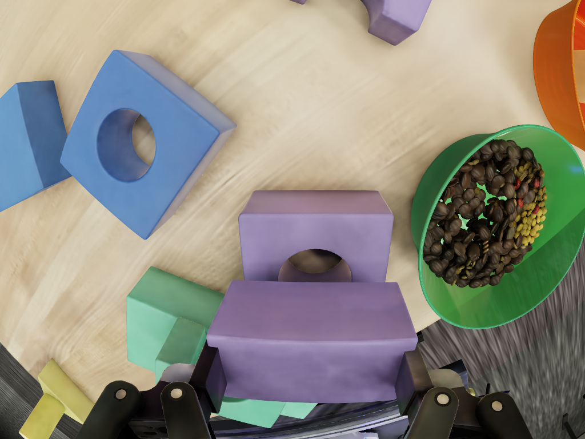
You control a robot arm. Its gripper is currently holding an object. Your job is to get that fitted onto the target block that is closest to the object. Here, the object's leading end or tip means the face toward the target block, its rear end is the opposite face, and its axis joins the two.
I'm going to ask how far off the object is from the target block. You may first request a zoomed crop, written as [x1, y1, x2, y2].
[200, 139, 500, 439]
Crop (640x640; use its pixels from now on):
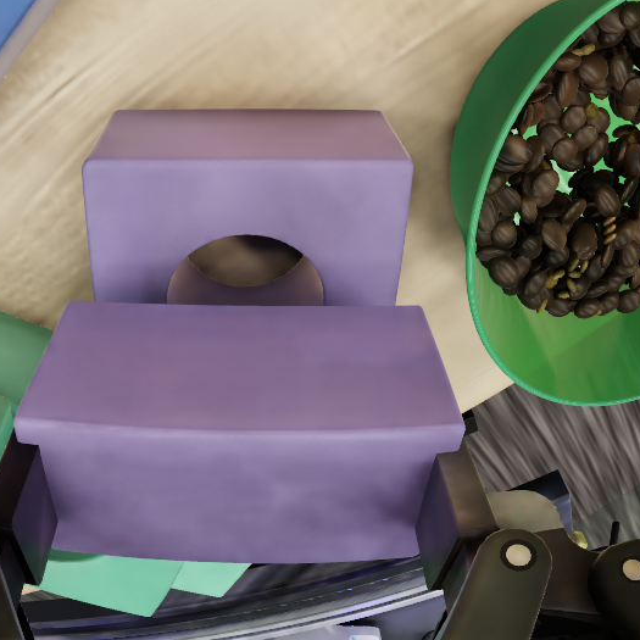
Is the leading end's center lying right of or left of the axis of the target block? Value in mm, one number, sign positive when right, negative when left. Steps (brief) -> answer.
Leading end at (242, 374), target block at (245, 305)
Gap along the axis ≈ 20.0 mm
Pushed straight on, it lands at (242, 322)
Its miss has a component of 3.1 px left
Scale that way ≈ 4.03 px/mm
Offset = 3.1 / 4.03 = 0.8 mm
So: -0.8
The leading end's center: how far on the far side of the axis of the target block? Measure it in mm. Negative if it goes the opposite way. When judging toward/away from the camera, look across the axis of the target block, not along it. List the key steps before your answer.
Leading end at (242, 374), target block at (245, 305)
Gap along the axis ≈ 20.0 mm
Pushed straight on, it lands at (242, 322)
Its miss has a component of 17.6 px away from the camera
Scale that way ≈ 3.28 px/mm
Offset = 17.6 / 3.28 = 5.4 mm
So: 5.4
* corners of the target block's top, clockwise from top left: (77, 158), (417, 160), (377, 415), (106, 412)
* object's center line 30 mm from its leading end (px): (239, 474)
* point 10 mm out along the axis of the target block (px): (245, 329)
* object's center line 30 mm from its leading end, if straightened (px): (241, 473)
